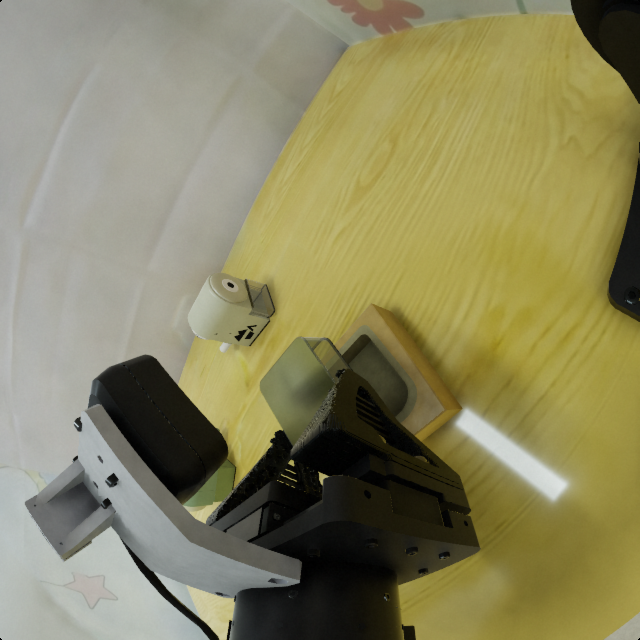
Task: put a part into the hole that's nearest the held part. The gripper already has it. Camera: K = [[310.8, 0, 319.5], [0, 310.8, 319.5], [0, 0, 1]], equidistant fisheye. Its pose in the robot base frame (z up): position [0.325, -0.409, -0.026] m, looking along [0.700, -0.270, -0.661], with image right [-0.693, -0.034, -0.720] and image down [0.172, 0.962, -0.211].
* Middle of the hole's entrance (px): (361, 388)
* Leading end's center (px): (328, 396)
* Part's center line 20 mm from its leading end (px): (306, 401)
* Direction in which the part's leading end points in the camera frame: [0.61, 0.06, 0.79]
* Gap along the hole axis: 27 mm
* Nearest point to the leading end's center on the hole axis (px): (333, 386)
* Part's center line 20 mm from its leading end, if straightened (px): (303, 395)

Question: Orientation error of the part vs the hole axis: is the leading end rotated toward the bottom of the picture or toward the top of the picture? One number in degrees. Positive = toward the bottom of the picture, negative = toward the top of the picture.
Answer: -10

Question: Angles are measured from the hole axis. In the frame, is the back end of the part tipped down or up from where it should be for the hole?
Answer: down

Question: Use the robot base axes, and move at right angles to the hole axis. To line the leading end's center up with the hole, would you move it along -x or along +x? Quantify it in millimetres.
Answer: -x, 4 mm

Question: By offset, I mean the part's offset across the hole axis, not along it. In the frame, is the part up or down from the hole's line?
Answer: It's down from the line in the frame.

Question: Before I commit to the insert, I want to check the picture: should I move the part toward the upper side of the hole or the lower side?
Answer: Move it toward the upper side in the picture.

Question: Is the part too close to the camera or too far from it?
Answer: Too far

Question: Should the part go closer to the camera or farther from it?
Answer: Closer

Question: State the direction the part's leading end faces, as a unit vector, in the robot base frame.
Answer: [0.14, -0.18, -0.97]

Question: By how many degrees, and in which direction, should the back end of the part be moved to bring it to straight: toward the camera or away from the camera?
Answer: 9°, away from the camera

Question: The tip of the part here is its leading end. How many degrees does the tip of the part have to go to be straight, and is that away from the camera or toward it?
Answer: 9°, toward the camera
